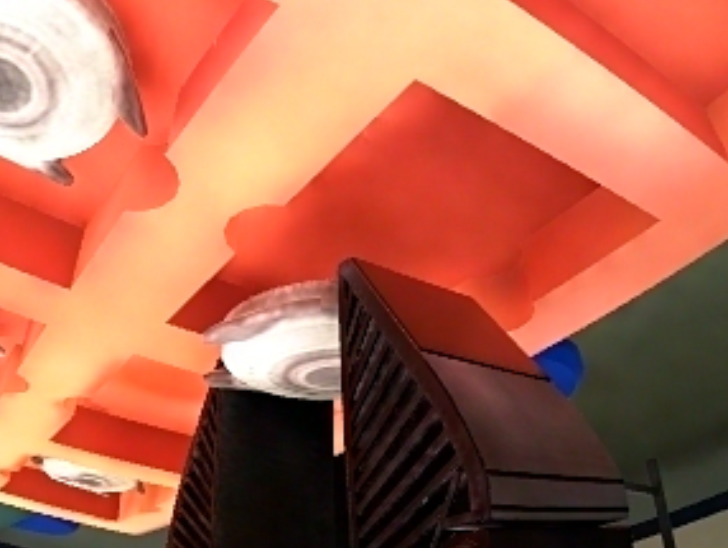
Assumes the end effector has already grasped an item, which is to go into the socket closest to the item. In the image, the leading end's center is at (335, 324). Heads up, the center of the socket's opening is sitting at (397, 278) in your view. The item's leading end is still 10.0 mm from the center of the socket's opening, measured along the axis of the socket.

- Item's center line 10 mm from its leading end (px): (338, 375)
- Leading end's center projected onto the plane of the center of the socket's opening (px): (334, 279)
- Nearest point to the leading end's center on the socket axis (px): (401, 322)
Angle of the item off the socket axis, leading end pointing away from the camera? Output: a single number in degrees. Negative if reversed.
-6
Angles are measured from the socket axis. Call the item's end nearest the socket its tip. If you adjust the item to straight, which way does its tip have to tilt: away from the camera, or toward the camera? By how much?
Away from the camera, 6 degrees
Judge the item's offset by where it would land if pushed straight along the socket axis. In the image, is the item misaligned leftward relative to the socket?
Yes
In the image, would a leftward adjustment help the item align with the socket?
No
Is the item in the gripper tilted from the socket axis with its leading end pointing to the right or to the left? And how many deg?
1 degree left
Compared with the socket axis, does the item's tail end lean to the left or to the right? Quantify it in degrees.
1 degree right
